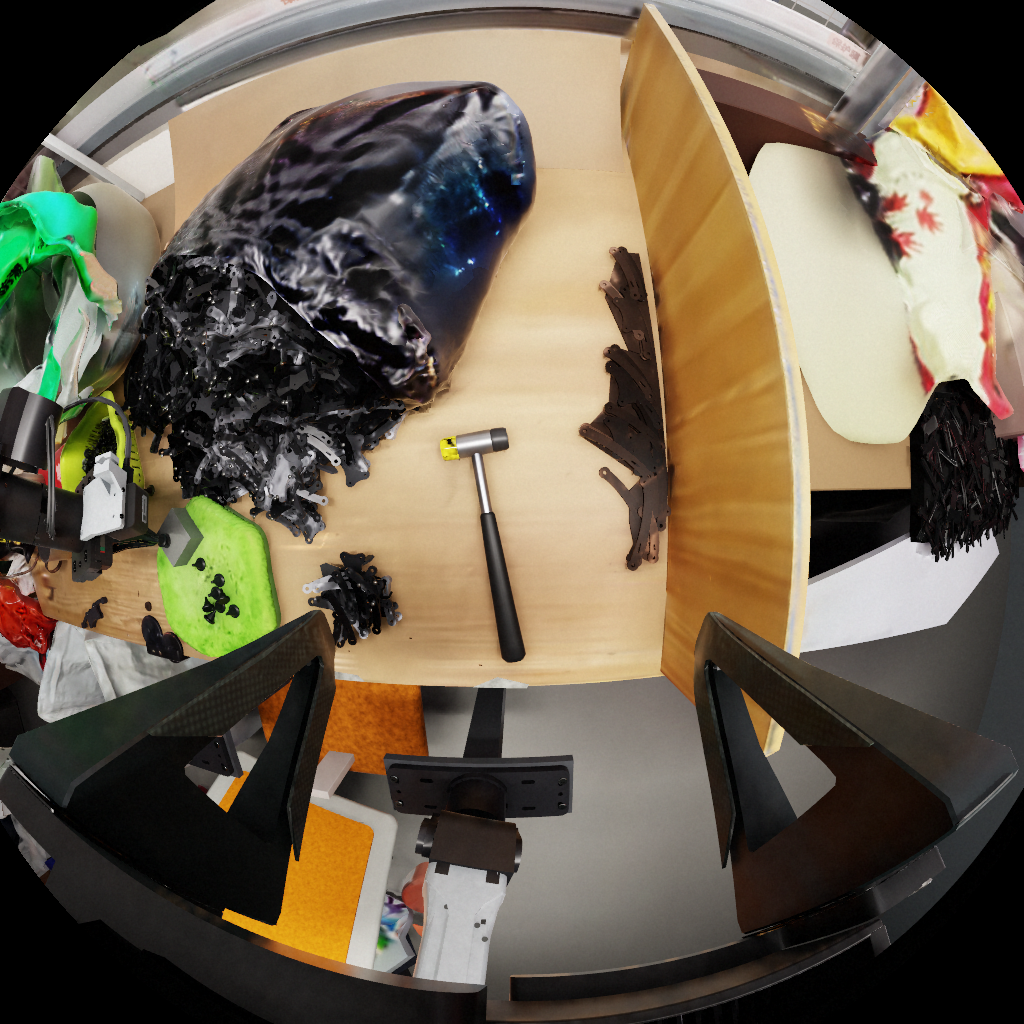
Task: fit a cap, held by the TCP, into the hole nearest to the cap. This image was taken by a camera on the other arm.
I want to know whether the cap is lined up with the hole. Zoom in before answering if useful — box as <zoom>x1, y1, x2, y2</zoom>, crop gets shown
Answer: <zoom>110, 490, 210, 590</zoom>
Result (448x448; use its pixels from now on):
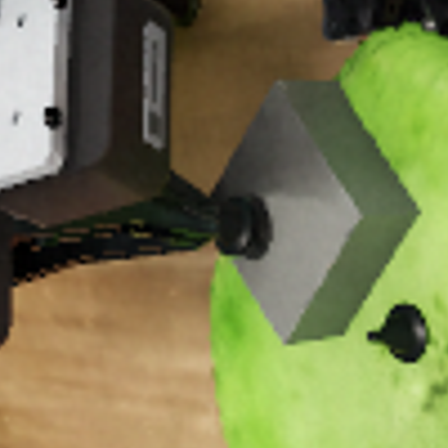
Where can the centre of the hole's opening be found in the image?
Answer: (252, 227)
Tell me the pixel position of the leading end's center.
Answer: (239, 228)
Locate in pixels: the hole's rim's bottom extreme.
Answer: (255, 261)
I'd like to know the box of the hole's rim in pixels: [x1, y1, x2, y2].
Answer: [232, 193, 272, 261]
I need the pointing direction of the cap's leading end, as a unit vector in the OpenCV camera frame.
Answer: [-0.02, 0.29, 0.96]
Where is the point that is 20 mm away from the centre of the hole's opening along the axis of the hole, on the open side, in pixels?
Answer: (198, 231)
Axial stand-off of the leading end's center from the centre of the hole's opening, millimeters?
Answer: 4.6 mm
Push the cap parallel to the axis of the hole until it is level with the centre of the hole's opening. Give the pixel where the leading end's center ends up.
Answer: (251, 227)
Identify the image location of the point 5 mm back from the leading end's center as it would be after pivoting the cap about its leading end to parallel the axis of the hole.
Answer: (226, 229)
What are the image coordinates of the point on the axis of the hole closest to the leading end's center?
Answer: (239, 228)
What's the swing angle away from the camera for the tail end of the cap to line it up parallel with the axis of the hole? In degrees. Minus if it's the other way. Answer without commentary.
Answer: 3
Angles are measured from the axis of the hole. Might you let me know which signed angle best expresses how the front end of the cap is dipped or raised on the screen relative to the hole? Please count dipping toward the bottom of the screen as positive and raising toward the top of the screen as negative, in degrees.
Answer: +17°
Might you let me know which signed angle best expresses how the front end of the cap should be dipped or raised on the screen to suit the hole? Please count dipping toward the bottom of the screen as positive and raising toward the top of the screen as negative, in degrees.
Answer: -17°
